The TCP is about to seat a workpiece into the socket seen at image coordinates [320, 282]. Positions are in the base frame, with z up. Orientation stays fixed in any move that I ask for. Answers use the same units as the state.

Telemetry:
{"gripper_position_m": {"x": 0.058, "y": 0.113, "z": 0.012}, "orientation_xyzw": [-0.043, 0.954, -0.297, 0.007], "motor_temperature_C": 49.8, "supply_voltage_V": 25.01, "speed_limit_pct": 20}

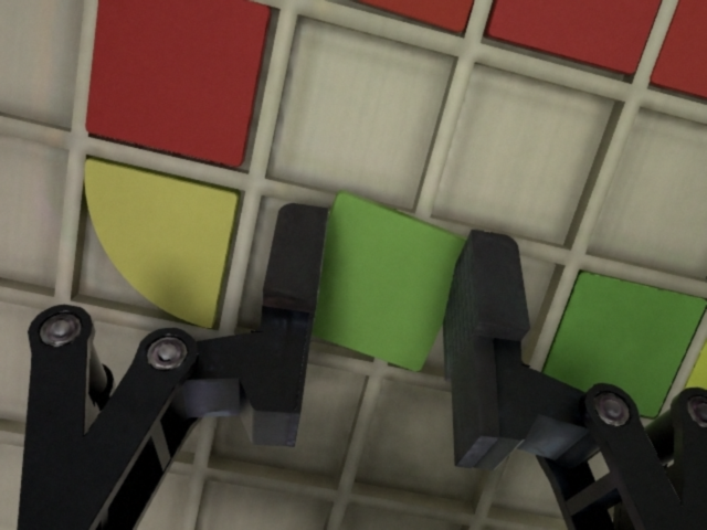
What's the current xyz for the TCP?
{"x": 0.058, "y": 0.113, "z": 0.012}

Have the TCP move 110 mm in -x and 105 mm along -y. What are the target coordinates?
{"x": -0.052, "y": 0.008, "z": 0.012}
